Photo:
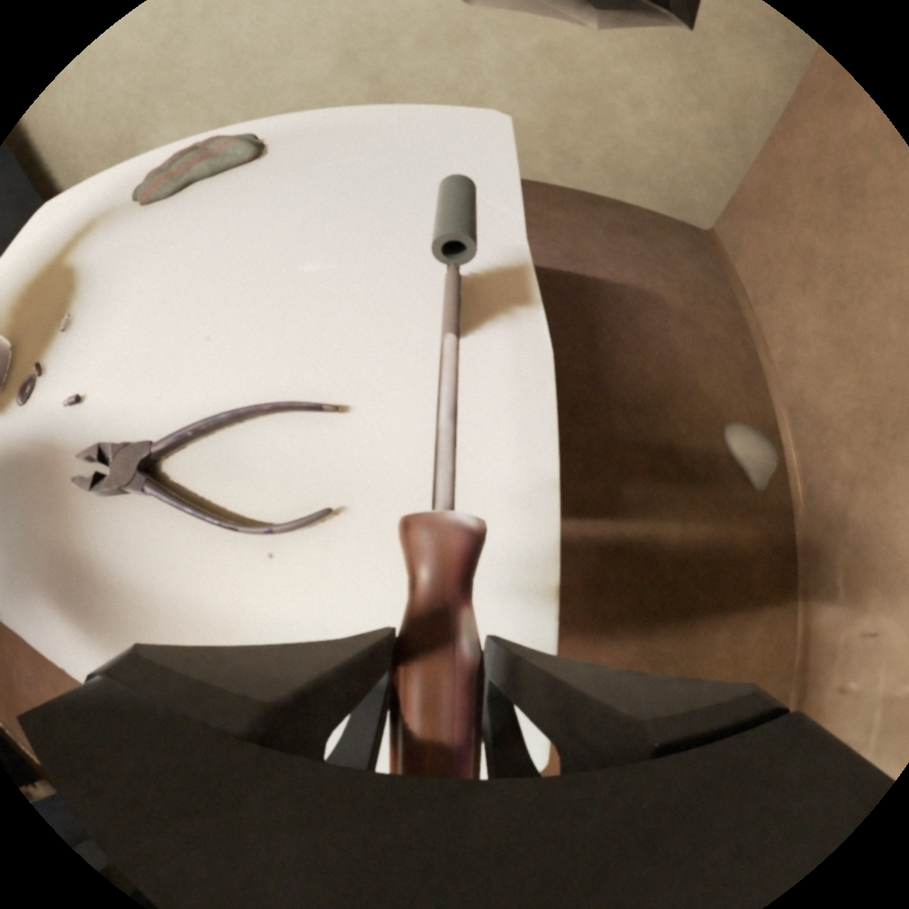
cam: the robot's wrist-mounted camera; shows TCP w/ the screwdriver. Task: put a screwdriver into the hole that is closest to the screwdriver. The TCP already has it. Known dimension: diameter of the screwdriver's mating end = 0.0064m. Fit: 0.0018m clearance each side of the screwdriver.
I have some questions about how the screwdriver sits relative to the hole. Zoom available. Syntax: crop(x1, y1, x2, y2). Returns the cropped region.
crop(400, 230, 510, 340)
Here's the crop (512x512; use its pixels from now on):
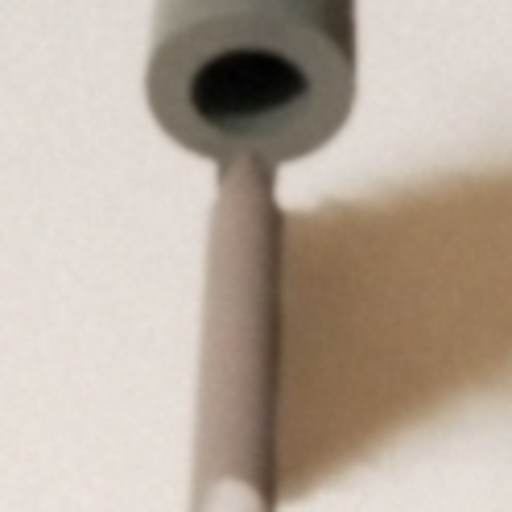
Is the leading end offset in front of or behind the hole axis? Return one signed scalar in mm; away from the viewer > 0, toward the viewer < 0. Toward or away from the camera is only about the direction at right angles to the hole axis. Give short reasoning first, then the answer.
Leading end at (248, 156), hole at (250, 93)
Gap along the axis ≈ 4.1 mm
Pushed straight in, it lands at (249, 126)
Its miss has a component of 32.4 px away from the viewer
Scale that way ≈ 8.65 px/mm
Offset = 32.4 / 8.65 = 3.7 mm
So: 3.7
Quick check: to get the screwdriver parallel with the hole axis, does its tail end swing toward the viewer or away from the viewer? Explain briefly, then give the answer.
If it were straight, the screwdriver would be seen about 42° from end-on
It's seen about 40° from end-on
Its tail end leans 42 - 40 = 2° toward the viewer, so its leading end points away from the viewer
So: away
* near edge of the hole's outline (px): (252, 47)
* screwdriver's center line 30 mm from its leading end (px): (236, 413)
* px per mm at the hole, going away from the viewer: 8.8
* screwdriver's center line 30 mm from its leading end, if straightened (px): (234, 420)
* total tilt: 2 degrees
